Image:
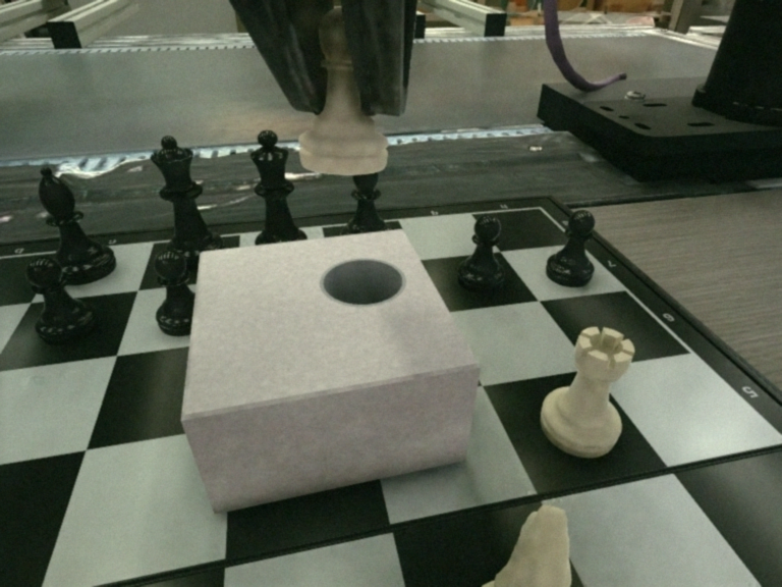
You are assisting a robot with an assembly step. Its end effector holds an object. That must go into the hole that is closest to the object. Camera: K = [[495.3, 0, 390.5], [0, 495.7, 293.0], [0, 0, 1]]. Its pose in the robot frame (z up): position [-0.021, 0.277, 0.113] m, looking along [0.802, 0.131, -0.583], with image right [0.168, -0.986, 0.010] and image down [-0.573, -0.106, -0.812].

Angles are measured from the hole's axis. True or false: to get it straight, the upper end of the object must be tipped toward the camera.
True
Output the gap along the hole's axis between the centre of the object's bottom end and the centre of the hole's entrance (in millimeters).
31.9 mm
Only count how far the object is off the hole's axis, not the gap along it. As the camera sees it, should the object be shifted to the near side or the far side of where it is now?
the far side
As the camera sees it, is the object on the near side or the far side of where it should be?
the near side
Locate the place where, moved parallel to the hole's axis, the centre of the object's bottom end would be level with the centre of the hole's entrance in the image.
[350, 305]
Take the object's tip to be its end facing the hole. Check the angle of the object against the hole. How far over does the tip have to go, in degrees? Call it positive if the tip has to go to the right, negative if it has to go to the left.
+2.4°
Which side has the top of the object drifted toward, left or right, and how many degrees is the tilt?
Right, 2.4°
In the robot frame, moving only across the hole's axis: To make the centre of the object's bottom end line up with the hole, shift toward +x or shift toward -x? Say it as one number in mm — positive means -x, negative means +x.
-9.9
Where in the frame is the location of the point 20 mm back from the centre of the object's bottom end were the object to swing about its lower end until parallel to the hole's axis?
[338, 44]
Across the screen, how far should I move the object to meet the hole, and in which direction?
3.0 mm to the right
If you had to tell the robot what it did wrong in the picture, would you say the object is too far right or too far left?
I'd say it's too far left.
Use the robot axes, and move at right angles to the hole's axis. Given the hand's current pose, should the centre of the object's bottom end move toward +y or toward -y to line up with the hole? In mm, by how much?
-y, 0.6 mm
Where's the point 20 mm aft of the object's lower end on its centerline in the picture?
[343, 42]
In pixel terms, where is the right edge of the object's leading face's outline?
[386, 166]
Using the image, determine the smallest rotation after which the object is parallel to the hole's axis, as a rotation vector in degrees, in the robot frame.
[0, -10, 0]
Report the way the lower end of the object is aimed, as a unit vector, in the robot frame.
[-0.17, 0.00, -0.99]
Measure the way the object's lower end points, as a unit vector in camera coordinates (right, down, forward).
[-0.04, 0.90, 0.44]
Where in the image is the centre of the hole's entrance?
[363, 280]
